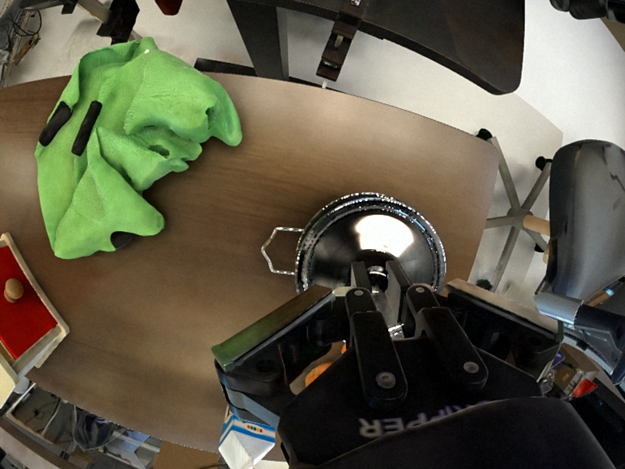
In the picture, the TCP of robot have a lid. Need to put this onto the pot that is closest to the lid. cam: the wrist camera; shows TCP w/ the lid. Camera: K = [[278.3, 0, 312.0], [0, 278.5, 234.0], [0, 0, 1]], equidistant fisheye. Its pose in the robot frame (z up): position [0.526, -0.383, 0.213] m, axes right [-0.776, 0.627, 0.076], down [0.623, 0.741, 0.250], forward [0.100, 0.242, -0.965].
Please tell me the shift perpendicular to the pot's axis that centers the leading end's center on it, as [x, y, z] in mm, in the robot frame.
[-0.8, 1.2, 0.0]

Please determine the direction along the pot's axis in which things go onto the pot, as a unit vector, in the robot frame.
[0.00, 0.00, -1.00]

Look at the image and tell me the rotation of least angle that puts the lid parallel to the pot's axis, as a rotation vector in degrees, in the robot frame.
[-10, -1, 0]
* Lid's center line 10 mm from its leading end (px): (375, 279)
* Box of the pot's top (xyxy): [295, 192, 427, 322]
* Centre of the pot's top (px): (365, 262)

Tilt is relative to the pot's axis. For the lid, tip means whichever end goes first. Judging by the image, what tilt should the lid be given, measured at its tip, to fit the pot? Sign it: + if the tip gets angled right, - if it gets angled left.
-7°
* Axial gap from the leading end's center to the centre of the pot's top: 25 mm
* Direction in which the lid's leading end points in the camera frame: [0.05, -0.13, 0.99]
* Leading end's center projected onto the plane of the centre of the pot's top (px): (363, 262)

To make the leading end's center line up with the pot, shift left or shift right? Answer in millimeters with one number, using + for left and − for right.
-1

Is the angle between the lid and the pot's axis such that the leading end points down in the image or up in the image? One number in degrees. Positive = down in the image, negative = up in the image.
+7

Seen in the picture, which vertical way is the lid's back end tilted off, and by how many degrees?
Up, 7°

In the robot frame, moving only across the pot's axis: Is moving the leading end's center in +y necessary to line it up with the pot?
Yes
